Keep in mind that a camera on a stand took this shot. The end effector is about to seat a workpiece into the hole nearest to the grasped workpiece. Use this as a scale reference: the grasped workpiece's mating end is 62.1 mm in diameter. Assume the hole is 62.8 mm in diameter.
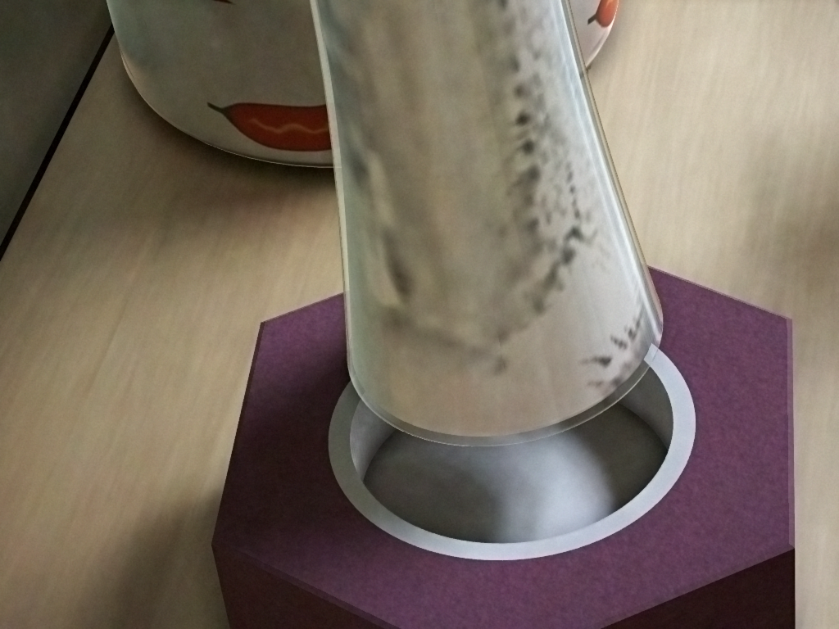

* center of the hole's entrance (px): [510, 425]
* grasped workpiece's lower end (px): [504, 340]
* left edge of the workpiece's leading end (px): [348, 365]
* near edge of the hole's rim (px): [522, 543]
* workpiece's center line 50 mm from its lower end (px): [464, 135]
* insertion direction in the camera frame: [0.10, 0.75, 0.66]
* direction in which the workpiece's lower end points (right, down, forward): [0.17, 0.76, 0.63]
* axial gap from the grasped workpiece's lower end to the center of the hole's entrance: 11.0 mm
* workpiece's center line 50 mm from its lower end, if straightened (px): [483, 137]
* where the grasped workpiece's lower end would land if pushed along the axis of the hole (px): [509, 381]
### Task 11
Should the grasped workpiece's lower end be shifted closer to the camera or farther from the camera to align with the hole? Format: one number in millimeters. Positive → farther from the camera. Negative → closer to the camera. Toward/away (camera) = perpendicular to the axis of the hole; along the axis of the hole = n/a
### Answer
-12.6
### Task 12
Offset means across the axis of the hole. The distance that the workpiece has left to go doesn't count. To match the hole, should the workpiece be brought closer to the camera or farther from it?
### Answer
Closer
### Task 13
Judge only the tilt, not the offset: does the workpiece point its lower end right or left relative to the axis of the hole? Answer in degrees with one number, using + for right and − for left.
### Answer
+4
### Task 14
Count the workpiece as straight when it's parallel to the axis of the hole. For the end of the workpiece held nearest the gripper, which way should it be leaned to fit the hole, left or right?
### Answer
right
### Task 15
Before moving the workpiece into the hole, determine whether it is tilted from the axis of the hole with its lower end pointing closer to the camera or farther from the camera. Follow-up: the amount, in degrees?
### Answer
closer, 2°
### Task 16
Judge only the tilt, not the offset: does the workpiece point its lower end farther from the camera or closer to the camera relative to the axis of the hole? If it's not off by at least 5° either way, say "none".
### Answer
none
